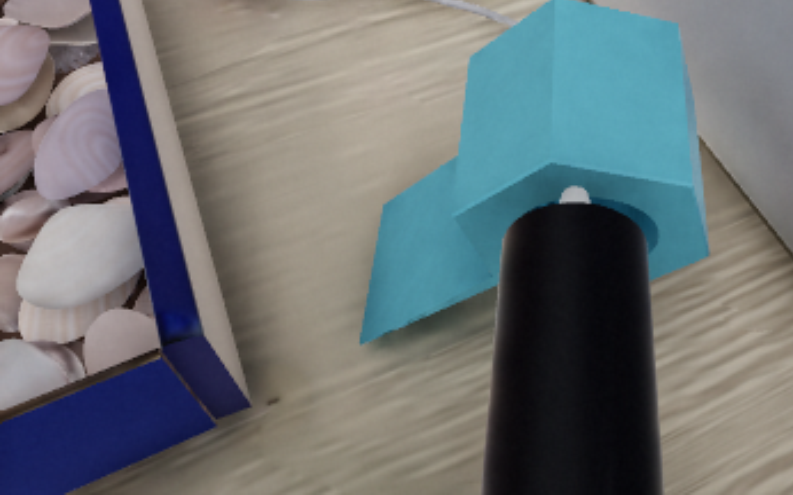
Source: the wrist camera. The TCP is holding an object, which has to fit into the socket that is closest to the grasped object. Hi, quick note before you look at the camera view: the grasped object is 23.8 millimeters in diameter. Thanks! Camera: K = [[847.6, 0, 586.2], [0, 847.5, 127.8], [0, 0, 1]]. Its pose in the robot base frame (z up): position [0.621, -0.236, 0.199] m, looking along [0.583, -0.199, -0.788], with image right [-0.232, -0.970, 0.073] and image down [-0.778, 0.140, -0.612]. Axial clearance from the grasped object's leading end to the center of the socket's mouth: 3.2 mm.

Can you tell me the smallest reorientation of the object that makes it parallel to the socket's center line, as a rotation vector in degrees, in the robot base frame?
[-2, -8, 0]
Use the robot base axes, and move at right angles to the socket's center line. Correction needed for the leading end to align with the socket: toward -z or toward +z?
-z
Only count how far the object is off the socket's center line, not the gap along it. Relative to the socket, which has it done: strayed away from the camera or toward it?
toward
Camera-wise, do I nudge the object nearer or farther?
farther
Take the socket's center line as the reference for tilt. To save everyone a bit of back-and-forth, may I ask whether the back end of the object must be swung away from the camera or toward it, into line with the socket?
Away
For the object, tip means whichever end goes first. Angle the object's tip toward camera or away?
toward
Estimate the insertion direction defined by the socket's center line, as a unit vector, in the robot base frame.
[0.97, -0.23, 0.00]
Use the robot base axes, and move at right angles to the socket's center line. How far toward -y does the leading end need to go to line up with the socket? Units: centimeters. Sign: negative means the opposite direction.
0.31
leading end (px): [575, 194]
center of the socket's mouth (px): [585, 237]
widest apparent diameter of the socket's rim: 147 px
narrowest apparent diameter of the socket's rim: 75 px
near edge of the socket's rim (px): [585, 197]
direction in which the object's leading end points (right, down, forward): [0.00, -0.70, 0.72]
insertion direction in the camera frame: [0.00, -0.79, 0.61]
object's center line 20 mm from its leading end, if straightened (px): [574, 299]
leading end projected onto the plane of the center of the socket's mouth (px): [575, 179]
